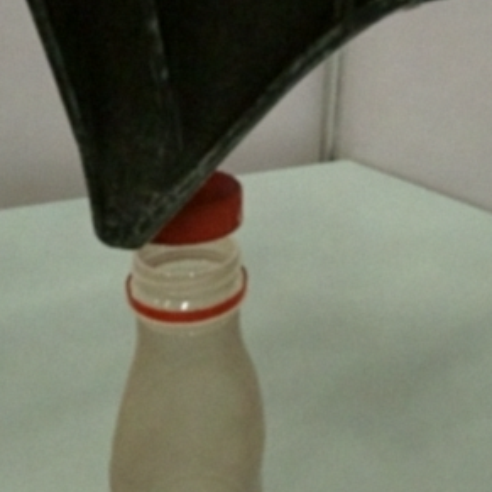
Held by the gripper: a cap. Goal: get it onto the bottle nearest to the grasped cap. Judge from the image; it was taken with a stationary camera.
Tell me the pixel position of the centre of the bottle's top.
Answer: (187, 247)
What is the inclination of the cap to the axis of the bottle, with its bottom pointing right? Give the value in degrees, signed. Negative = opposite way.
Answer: -1
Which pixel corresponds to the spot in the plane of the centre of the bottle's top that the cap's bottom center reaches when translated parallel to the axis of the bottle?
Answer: (182, 244)
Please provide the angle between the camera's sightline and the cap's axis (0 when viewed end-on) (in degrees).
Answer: 66 deg
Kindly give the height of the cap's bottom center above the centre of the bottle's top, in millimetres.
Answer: 9.6 mm
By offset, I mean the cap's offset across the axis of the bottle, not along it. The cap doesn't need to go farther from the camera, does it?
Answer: No, it doesn't.
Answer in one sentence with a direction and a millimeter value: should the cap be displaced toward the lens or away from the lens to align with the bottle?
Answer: It should be displaced 2.7 mm toward the lens.
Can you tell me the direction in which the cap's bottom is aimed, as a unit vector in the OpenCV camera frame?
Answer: [-0.05, 0.95, 0.32]
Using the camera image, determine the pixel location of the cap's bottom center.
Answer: (181, 217)
